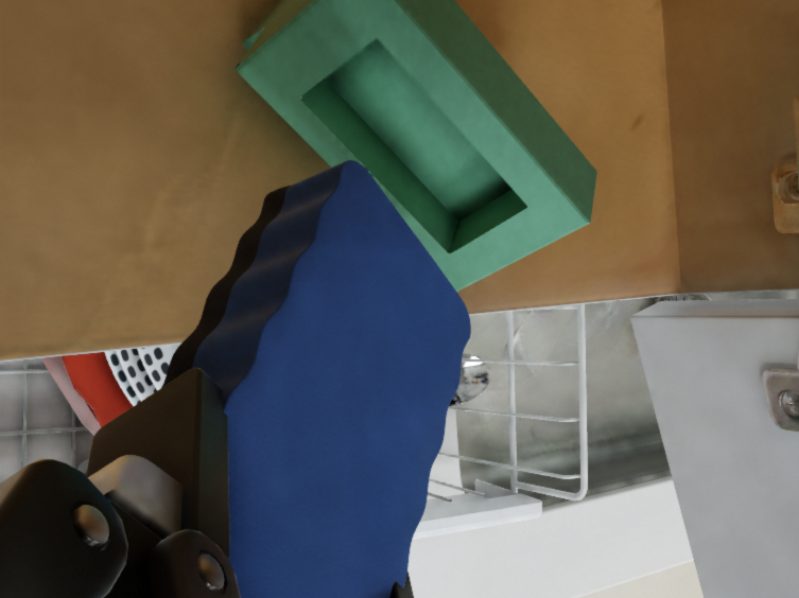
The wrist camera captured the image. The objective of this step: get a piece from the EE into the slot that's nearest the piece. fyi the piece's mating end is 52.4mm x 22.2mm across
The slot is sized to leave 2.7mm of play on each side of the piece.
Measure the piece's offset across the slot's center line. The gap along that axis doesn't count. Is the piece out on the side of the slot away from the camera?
Yes

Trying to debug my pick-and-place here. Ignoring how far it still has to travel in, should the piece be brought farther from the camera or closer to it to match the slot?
Closer

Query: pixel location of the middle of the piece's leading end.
(379, 251)

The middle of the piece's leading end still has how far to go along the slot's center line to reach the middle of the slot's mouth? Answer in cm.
3.40 cm

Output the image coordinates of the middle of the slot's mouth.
(415, 154)

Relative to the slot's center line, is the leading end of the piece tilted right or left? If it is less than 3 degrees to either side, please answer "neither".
neither

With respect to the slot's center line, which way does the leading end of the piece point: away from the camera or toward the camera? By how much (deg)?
Toward, 1 degree

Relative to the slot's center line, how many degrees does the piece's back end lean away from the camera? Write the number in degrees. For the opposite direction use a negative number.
1

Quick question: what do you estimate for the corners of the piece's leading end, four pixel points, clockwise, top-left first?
(281, 189), (360, 155), (471, 310), (394, 332)

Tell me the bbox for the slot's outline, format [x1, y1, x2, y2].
[298, 37, 530, 254]

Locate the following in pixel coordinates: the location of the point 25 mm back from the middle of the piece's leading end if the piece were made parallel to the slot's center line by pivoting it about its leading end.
(349, 327)

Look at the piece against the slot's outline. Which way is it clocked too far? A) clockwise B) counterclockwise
A

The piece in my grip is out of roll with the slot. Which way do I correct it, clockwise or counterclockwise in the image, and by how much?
Counterclockwise, by 10°.

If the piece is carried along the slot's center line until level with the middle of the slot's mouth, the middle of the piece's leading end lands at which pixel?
(412, 167)
